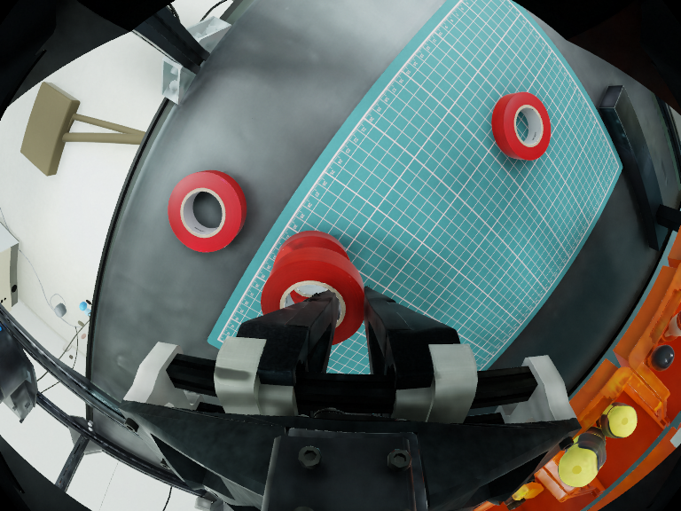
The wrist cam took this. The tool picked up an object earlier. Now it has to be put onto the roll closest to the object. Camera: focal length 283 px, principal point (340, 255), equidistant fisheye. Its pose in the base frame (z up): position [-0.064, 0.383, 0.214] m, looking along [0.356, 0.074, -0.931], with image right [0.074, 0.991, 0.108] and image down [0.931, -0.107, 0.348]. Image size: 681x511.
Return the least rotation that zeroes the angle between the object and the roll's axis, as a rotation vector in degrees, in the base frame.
[-7, -4, 0]
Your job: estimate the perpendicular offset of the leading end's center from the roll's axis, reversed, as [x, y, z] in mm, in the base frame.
[6.4, -2.1, 0.0]
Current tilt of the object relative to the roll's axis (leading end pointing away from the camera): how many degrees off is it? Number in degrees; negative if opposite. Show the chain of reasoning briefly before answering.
Leading end at (315, 291)
10 mm back along its center line: (314, 300)
If it were straight, that would be at (316, 299)
The difference has a component of 1.1 px away from the camera
At about 1.49 px/mm, that's 1.1 / 1.49 = 0.7 mm
Its tail end leans asin(0.7 / 10) = 4° that way, so its leading end points toward the camera
Final answer: -4
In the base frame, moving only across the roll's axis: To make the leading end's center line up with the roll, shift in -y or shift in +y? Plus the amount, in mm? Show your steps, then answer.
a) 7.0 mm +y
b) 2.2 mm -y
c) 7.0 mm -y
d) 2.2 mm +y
Move right ≈ -1.7 mm, along [0.07, 1.00, 0.00]
Move away from the camera ≈ 6.5 mm, along [1.00, -0.07, 0.00]
y: -1.7 × 1.0 + 6.5 × -0.07 = -2.2 mm
Final answer: b
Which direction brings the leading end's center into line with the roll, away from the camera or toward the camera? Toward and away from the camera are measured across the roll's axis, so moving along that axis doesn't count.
away
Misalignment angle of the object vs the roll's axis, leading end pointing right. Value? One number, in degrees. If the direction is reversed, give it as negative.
+6
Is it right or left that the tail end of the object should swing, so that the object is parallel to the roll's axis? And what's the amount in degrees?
right, 6°
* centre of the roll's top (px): (312, 275)
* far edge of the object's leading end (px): (317, 329)
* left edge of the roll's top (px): (271, 277)
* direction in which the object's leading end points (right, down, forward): [0.00, -0.42, 0.91]
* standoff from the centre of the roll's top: 37.7 mm
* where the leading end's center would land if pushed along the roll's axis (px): (314, 267)
